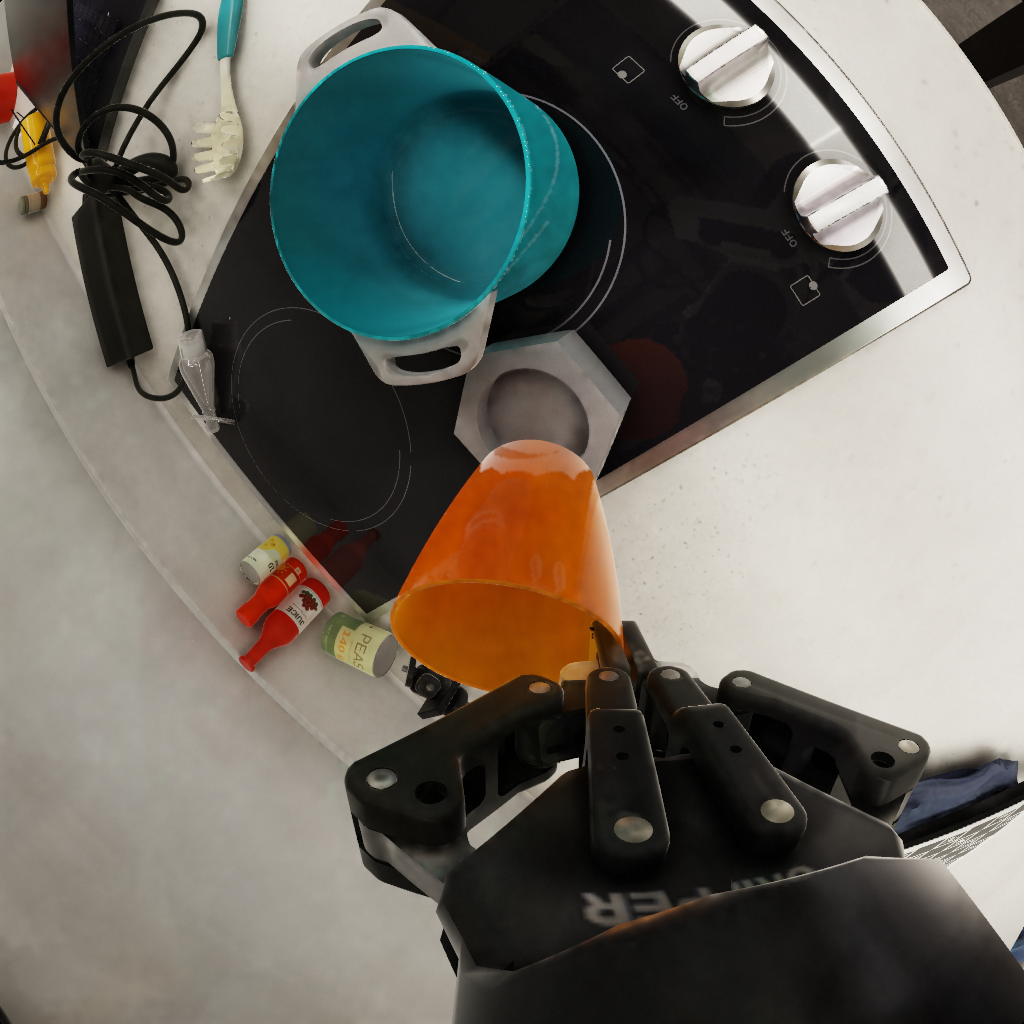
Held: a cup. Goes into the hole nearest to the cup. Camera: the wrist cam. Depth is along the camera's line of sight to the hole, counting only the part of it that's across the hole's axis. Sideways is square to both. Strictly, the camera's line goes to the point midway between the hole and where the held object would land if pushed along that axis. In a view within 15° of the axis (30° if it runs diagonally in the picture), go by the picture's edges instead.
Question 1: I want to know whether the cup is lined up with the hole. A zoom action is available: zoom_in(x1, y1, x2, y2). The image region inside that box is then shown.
zoom_in(180, 180, 690, 690)
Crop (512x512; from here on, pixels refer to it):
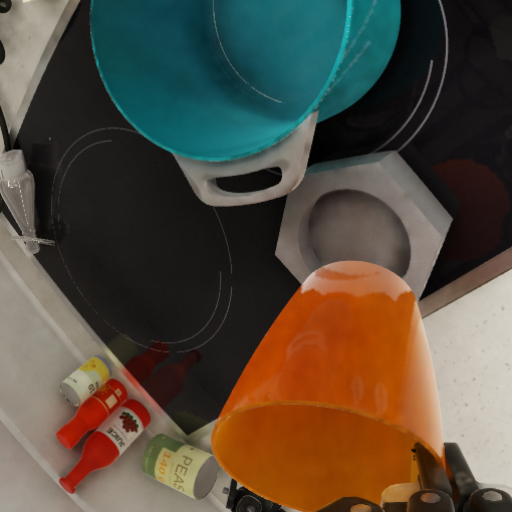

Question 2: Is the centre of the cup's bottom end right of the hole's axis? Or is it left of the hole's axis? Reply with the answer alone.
Right

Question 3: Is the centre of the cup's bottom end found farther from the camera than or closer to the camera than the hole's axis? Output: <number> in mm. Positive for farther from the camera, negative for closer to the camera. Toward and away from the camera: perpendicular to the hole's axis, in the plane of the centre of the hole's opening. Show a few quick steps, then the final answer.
Leading end at (358, 306), hole at (352, 246)
Gap along the axis ≈ 32.6 mm
Pushed straight in, it lands at (380, 273)
Its miss has a component of 3.6 px farther from the camera
Scale that way ≈ 1.8 px/mm
Offset = 3.6 / 1.8 = 2.0 mm
=> +2.0

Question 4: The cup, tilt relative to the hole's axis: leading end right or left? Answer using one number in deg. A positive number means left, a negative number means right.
+17

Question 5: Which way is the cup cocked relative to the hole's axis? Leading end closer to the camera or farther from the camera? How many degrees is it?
Closer, 5°

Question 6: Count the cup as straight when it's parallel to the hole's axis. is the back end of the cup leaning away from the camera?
yes

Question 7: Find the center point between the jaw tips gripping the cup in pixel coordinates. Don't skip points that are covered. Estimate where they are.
(432, 468)

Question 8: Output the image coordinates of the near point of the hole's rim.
(385, 203)

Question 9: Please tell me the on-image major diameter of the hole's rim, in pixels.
119 px

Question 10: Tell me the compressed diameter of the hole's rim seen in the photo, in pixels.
102 px

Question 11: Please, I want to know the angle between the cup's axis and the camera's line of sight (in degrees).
44°

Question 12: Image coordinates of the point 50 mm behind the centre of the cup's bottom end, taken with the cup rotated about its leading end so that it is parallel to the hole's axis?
(310, 374)

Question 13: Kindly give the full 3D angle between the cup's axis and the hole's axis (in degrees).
17°
